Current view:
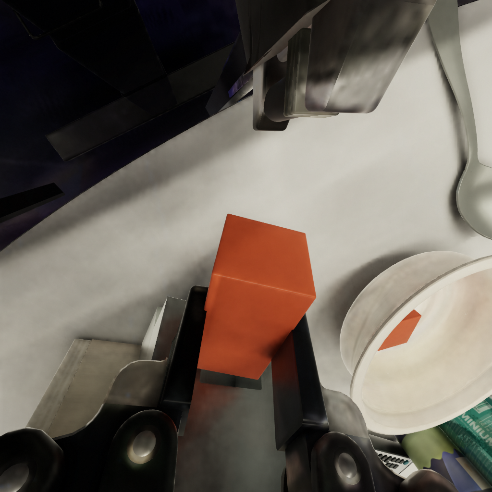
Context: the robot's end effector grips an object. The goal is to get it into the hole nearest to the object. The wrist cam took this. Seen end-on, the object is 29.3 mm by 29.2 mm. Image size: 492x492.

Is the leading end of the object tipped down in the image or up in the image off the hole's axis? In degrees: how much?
down, 5°
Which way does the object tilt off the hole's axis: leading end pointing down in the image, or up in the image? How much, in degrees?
down, 5°
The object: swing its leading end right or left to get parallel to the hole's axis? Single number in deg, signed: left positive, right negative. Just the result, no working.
11
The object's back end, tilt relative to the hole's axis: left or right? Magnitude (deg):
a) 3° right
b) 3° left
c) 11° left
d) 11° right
c
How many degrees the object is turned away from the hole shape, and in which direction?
7° clockwise
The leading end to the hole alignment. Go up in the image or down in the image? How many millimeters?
down, 1.7 mm
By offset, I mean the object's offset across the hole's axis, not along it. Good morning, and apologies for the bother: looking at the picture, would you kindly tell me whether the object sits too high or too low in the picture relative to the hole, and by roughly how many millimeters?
Too high, by 1.7 mm
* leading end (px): [229, 341]
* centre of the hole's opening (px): [233, 351]
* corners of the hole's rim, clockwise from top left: [207, 316], [259, 327], [261, 390], [199, 382]
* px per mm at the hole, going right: 1.9
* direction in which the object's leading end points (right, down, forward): [-0.24, 0.73, 0.64]
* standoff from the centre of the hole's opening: 7.0 mm
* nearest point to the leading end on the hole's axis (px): [239, 346]
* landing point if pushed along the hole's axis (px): [224, 346]
